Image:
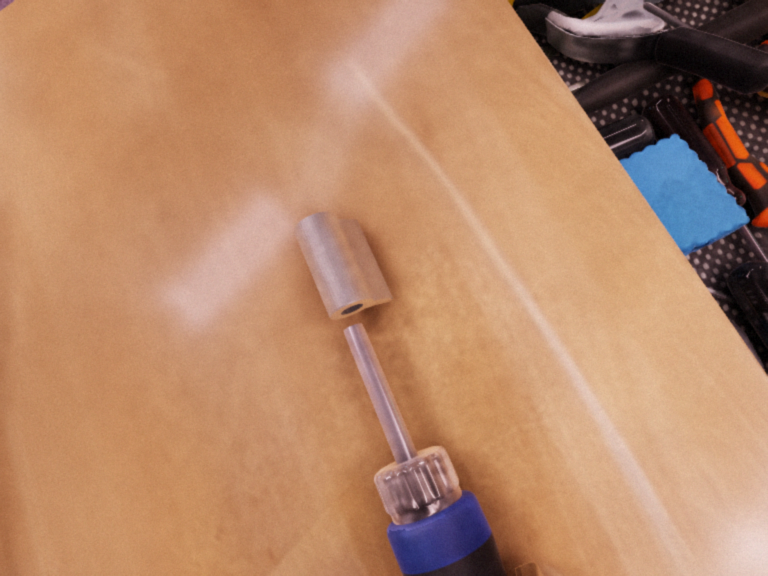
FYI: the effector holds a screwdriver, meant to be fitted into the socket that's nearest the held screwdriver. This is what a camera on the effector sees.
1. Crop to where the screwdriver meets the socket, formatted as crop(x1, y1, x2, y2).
crop(300, 270, 440, 410)
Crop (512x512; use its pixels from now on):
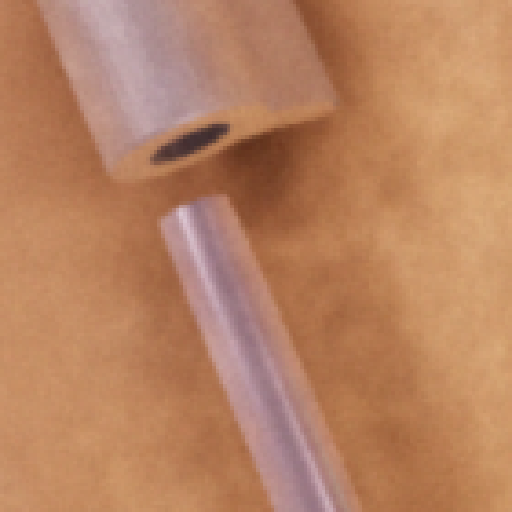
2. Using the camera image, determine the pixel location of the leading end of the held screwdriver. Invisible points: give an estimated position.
(193, 209)
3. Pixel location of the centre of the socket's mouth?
(190, 143)
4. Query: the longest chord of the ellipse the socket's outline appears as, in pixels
89
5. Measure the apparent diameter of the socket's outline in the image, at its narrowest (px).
21
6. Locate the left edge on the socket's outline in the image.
(148, 161)
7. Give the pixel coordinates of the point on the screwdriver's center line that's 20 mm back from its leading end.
(267, 389)
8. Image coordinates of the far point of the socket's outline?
(194, 153)
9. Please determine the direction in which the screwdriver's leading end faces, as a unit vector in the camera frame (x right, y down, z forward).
[-0.40, -0.88, 0.25]
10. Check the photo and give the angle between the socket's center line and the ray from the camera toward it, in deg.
76
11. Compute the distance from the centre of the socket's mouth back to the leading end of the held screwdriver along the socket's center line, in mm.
6.5
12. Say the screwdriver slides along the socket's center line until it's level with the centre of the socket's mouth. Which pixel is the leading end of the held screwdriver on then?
(169, 153)
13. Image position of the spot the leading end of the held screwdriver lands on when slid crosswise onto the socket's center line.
(214, 199)
